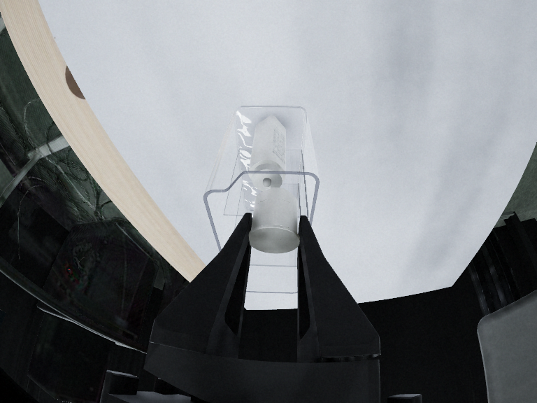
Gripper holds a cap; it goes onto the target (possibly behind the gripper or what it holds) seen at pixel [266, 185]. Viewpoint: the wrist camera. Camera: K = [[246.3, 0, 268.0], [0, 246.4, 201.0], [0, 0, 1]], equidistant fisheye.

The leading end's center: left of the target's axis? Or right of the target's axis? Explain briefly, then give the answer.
Leading end at [276, 201], target at [266, 185]
Gap along the axis ≈ 15.5 mm
Pushed straight on, it lands at [276, 183]
Its miss has a component of 10.0 px right
Scale that way ≈ 1.63 px/mm
Offset = 10.0 / 1.63 = 6.1 mm
Answer: Right

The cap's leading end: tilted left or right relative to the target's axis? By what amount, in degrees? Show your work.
Leading end at [276, 201]
20 mm back along its center line: [274, 231]
If it were straight, that would be at [275, 229]
The difference has a component of 0.7 px left
At about 1.93 px/mm, that's 0.7 / 1.93 = 0.4 mm
Its back end leans asin(0.4 / 20) = 1° that way, so its leading end points right
Answer: 1 degree right
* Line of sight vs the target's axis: 43 degrees
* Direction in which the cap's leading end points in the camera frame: [0.07, -0.78, 0.63]
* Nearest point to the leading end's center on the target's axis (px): [265, 203]
